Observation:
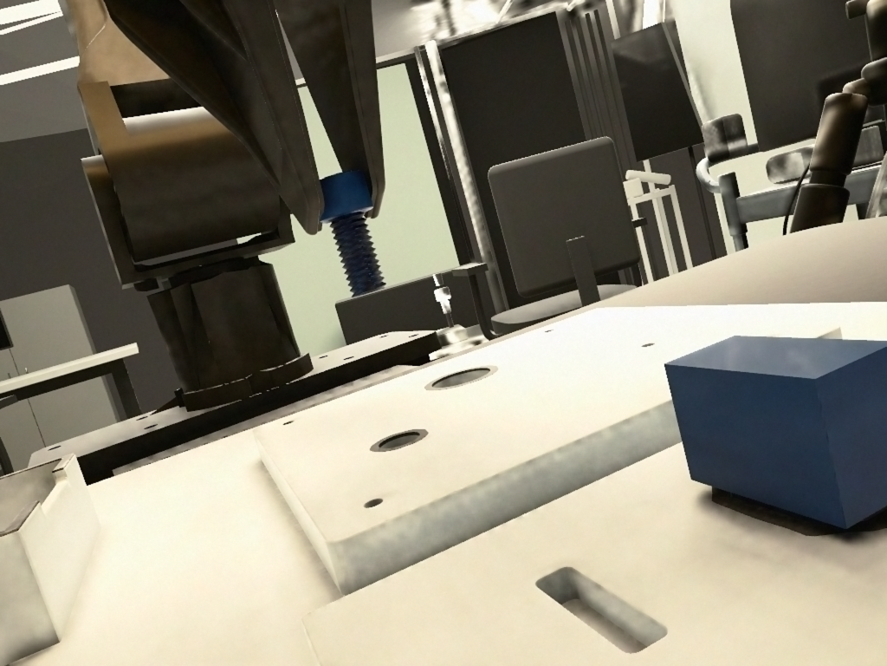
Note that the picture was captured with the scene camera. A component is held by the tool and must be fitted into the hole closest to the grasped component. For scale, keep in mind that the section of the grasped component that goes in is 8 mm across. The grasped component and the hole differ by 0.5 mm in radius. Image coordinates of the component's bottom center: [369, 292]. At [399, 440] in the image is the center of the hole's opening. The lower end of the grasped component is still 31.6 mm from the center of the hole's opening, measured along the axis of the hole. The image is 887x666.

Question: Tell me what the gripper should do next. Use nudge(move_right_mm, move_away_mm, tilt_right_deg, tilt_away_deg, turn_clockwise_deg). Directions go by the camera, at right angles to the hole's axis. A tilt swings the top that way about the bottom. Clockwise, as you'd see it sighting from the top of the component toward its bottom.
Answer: nudge(-2.8, -6.8, 1, -1, 0)
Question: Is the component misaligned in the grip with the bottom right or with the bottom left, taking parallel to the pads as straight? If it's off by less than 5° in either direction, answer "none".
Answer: none
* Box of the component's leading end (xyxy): [351, 287, 387, 297]
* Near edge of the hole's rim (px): [400, 445]
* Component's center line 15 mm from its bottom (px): [348, 225]
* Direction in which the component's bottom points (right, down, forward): [0.28, 0.95, 0.11]
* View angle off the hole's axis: 75°
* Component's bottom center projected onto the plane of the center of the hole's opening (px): [409, 428]
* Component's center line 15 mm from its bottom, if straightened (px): [349, 224]
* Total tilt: 1°
